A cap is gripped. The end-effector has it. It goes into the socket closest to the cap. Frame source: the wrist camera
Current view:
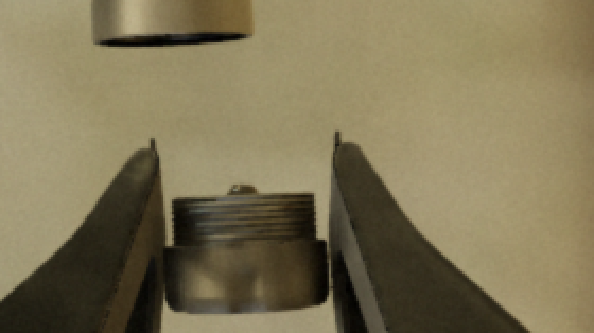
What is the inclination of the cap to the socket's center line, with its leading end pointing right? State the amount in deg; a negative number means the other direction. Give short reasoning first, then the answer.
Leading end at (242, 183)
10 mm back along its center line: (245, 246)
If it were straight, that would be at (246, 246)
The difference has a component of 0.8 px left
At about 6.16 px/mm, that's 0.8 / 6.16 = 0.1 mm
Its back end leans asin(0.1 / 10) = 1° that way, so its leading end points right
So: 1
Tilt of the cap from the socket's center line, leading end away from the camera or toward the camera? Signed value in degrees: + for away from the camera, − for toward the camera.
5
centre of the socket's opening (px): (174, 40)
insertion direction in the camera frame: [-0.05, -0.99, 0.13]
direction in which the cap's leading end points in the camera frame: [-0.04, -0.98, 0.21]
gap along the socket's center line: 23.9 mm
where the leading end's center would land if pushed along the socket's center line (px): (234, 38)
